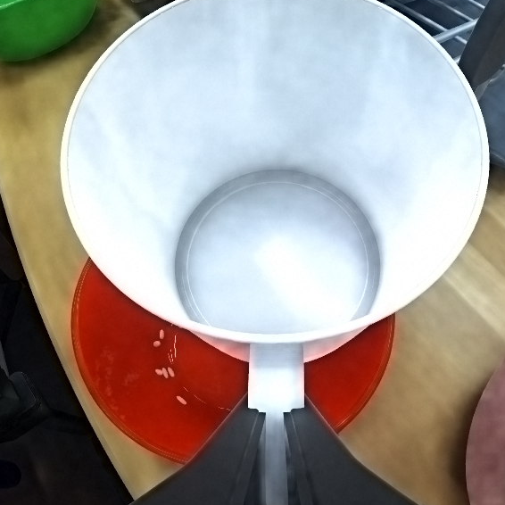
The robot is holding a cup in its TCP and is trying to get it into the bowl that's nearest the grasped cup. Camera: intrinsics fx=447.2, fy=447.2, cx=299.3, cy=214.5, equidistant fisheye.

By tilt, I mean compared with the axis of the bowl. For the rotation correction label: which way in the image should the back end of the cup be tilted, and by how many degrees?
Right, 2°
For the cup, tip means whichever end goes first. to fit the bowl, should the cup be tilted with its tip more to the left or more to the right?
left
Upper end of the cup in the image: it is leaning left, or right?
left
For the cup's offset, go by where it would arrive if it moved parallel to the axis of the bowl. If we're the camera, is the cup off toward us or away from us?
away from us
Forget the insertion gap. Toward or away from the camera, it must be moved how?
Toward the camera
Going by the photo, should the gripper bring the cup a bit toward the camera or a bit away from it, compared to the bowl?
A bit toward the camera, 8.4 mm.
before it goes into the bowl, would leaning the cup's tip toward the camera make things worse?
no
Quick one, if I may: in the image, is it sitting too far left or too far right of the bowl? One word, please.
right
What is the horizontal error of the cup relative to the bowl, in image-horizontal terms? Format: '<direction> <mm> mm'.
right 17.3 mm
